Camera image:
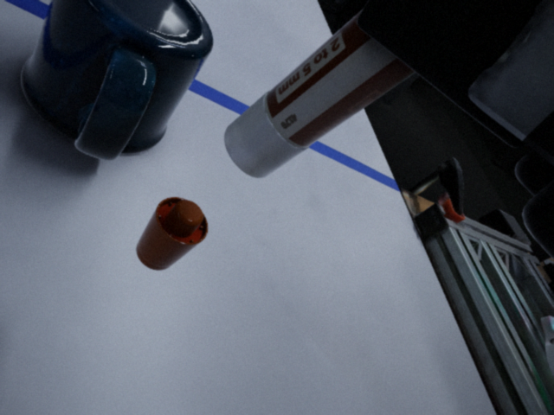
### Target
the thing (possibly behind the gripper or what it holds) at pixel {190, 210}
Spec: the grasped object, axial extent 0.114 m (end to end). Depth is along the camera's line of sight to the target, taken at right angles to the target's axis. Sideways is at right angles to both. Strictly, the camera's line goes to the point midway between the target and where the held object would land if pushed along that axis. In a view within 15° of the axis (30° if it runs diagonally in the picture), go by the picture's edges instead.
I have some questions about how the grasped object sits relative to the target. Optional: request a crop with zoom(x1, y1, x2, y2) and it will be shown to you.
zoom(120, 20, 350, 250)
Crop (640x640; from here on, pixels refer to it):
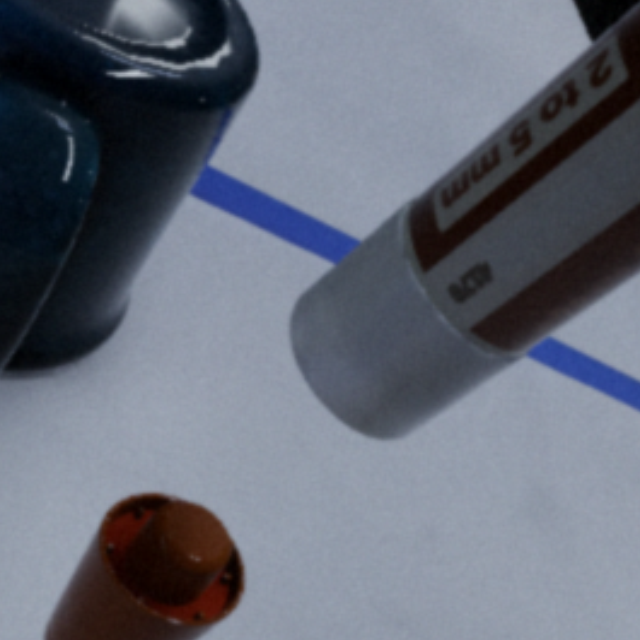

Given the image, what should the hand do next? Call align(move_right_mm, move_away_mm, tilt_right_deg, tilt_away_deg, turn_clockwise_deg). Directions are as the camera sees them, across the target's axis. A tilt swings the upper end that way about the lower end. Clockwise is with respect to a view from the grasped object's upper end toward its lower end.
align(-1.6, -2.5, -9, 4, 0)

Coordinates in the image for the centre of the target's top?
[196, 531]

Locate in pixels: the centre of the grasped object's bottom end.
[358, 364]

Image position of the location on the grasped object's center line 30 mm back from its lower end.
[581, 190]

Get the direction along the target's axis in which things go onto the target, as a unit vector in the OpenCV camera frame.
[-0.59, 0.56, 0.58]

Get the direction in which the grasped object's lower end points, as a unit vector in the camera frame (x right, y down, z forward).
[-0.68, 0.41, 0.61]

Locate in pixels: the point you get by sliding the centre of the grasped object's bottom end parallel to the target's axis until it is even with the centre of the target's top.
[217, 529]
